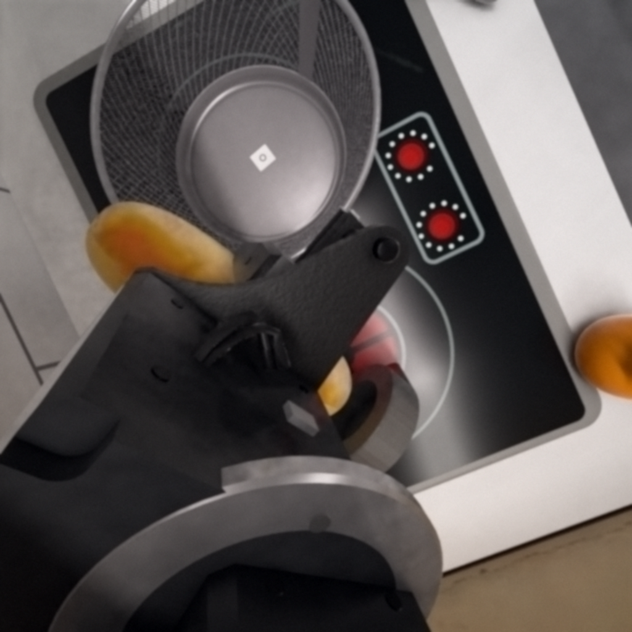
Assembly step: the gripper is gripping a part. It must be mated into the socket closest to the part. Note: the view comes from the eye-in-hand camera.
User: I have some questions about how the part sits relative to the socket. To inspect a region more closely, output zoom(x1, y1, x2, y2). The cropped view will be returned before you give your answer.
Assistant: zoom(130, 140, 480, 490)
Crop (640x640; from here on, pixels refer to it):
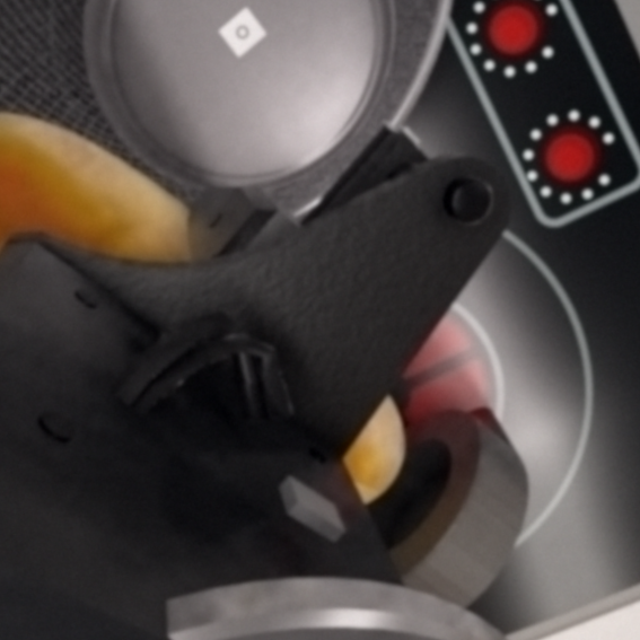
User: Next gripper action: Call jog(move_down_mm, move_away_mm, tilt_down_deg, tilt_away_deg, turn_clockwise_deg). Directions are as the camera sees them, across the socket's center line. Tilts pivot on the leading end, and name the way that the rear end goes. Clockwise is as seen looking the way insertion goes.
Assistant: jog(0.4, 0.2, 0, 1, 0)
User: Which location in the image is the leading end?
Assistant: [384, 477]
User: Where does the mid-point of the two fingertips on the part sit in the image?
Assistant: [181, 307]
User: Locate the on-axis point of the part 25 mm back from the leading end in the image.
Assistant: [298, 411]
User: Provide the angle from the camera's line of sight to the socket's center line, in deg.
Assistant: 62
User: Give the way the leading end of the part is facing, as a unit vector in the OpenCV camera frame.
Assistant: [0.74, 0.61, 0.28]
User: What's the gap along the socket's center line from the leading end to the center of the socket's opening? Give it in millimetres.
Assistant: 6.1 mm
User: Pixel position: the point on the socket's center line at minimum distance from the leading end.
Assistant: [383, 478]
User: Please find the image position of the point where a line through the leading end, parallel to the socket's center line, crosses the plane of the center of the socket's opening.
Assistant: [404, 492]
